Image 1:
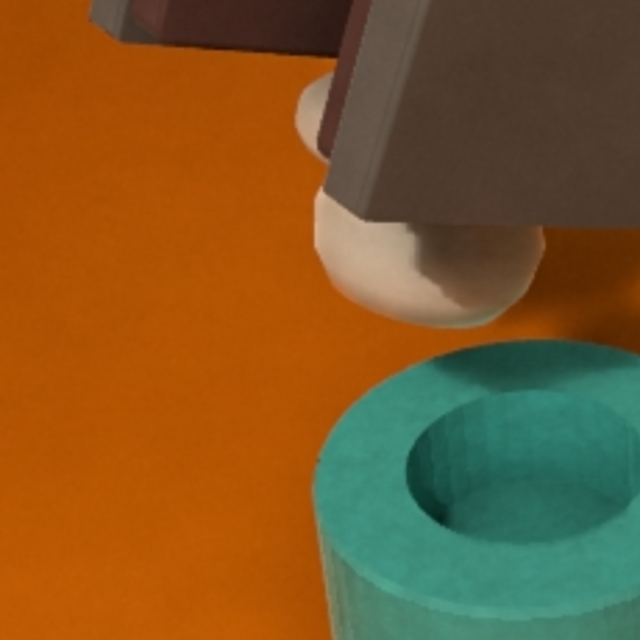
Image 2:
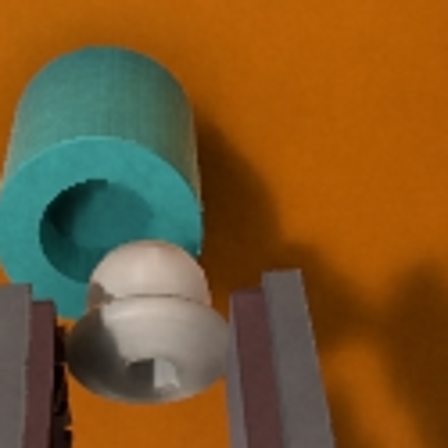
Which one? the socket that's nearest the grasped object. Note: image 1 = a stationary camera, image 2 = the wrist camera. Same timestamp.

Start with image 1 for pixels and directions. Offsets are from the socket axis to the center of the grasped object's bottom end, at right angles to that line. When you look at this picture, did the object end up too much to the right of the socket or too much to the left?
left
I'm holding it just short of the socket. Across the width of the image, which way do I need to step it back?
To the right.
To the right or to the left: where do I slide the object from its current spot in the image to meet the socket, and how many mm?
To the right, 5 mm
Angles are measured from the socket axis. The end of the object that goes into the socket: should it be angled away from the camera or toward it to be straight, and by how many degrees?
Away from the camera, 12°
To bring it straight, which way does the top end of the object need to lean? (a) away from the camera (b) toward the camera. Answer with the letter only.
b
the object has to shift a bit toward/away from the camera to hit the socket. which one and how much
toward, 3 mm
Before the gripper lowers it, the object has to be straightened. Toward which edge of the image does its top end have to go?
Left
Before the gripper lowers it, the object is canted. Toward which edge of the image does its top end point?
Right
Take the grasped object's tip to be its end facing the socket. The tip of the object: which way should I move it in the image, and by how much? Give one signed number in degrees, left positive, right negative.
-17°
